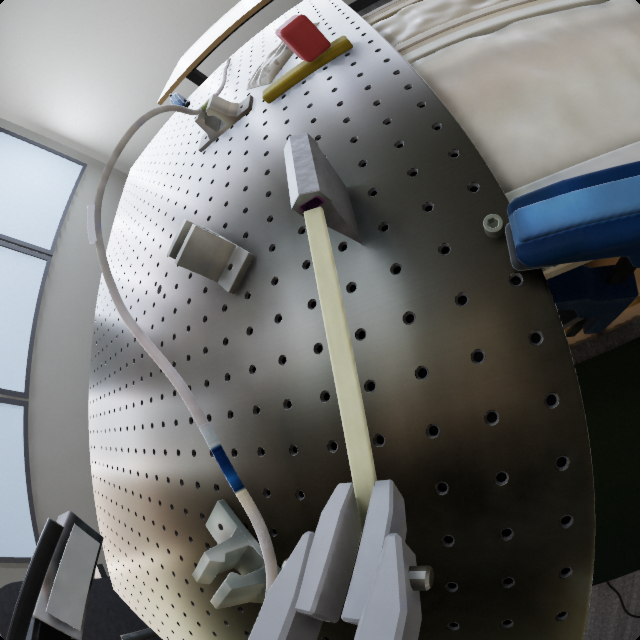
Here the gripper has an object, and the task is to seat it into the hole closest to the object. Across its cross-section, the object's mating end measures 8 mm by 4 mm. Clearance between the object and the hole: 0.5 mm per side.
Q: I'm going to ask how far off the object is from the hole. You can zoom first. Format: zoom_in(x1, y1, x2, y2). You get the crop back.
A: zoom_in(260, 180, 360, 280)
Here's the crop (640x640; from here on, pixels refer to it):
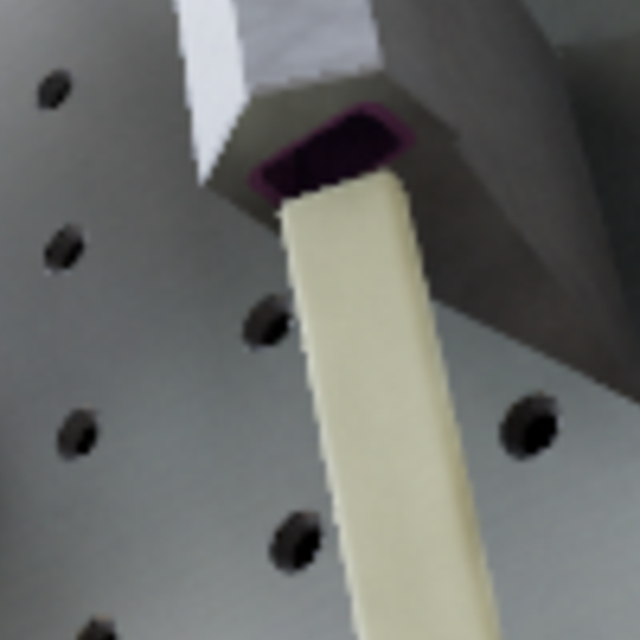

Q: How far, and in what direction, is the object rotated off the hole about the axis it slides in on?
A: 18 degrees clockwise

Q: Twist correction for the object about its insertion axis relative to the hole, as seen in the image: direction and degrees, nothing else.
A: counterclockwise 18°

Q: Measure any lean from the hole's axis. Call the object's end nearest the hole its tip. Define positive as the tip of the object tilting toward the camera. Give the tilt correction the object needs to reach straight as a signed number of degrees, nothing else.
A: -5

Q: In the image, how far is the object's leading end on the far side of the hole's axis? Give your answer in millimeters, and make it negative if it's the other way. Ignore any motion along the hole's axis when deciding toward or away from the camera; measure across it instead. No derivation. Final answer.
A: +0.6

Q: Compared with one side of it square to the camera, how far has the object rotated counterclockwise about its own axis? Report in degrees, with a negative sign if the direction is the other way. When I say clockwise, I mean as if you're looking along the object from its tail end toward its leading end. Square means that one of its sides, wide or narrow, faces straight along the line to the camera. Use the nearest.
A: +12

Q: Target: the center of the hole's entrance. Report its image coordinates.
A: (331, 158)

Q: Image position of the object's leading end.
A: (341, 195)

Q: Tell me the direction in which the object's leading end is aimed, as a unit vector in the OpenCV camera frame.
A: [-0.17, -0.95, 0.27]

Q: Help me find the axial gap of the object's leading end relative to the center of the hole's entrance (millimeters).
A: 2.9 mm

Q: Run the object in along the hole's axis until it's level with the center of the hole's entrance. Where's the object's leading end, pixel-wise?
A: (335, 164)

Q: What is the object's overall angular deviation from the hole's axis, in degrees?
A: 5°
